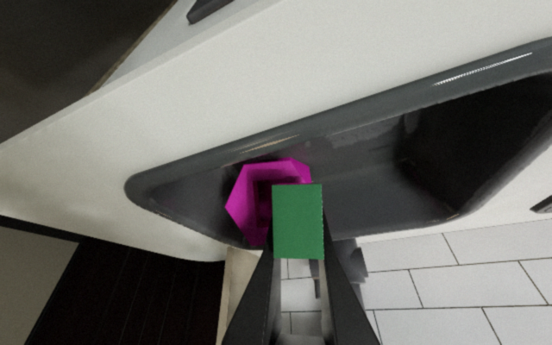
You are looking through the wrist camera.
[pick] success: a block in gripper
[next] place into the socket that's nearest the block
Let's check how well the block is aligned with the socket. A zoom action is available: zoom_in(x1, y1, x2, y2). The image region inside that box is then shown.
zoom_in(210, 130, 380, 300)
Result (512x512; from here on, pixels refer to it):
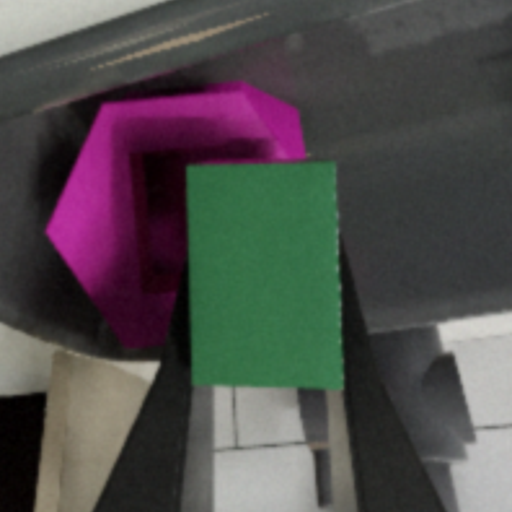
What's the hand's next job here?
Tilt the block's rear end 3.1 degrees to the right, pivoting on its leading end. Twist it 3.8 degrees anticlockwise, as seen from its rear end. Shift the block 22 mm to the left and 1 mm toward the top of the picture. Then slide it straight in.
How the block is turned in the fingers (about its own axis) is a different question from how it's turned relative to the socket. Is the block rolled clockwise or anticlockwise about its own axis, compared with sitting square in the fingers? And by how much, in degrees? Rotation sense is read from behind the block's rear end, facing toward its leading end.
Anticlockwise, 0.6 degrees
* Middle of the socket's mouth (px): [183, 219]
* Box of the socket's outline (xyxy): [128, 144, 238, 294]
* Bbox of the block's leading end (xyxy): [208, 157, 325, 324]
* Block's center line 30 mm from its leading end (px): [263, 267]
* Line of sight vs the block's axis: 9.2 degrees
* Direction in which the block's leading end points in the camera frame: [0.13, 0.03, 0.99]
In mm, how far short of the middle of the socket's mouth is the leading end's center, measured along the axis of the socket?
Unclear when looking along the axis: probably 12 to 29 mm. A look from the side would settle it.
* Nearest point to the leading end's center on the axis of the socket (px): [173, 233]
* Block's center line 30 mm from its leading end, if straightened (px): [272, 271]
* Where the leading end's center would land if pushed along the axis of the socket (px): [262, 225]
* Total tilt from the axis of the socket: 3.4 degrees
